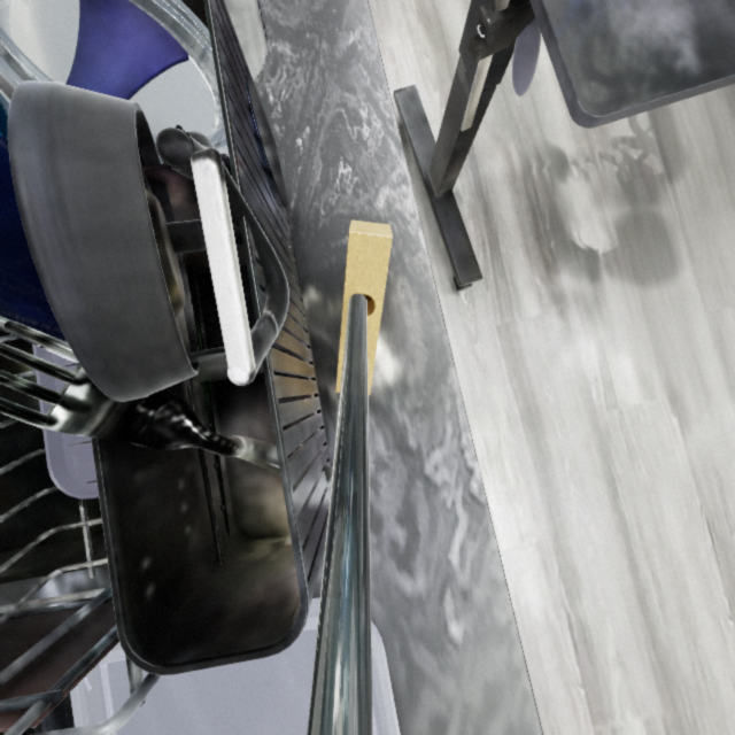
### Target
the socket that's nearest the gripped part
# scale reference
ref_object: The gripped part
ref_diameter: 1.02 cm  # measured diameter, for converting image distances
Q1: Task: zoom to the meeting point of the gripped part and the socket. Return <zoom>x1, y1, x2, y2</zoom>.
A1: <zoom>280, 240, 400, 360</zoom>
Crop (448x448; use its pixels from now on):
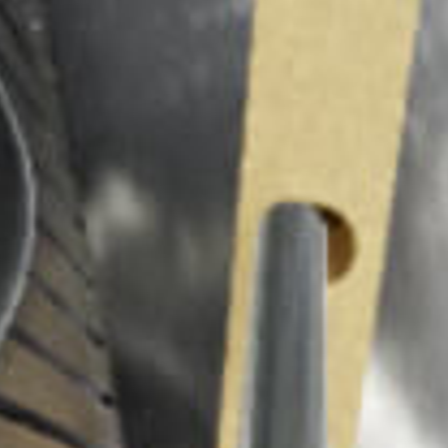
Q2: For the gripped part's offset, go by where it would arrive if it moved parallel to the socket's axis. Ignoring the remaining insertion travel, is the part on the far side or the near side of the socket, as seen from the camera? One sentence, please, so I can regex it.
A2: It is on the near side.
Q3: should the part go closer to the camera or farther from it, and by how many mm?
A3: farther from the camera, 3.3 mm
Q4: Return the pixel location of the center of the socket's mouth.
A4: (311, 246)
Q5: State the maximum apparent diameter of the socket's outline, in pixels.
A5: 91 px
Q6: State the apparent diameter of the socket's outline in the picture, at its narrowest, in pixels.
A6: 85 px
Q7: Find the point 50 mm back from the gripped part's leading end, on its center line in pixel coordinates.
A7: (284, 389)
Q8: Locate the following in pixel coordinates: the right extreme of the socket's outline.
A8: (356, 249)
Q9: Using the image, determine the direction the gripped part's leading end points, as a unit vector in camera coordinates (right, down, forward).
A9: [-0.01, -0.53, 0.85]
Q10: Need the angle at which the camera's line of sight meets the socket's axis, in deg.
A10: 22°
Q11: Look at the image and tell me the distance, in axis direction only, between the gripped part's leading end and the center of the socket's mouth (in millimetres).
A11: 3.0 mm
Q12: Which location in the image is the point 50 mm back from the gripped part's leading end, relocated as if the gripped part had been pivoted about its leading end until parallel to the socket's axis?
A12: (280, 384)
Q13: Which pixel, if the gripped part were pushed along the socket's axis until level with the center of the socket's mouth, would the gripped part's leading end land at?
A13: (291, 225)
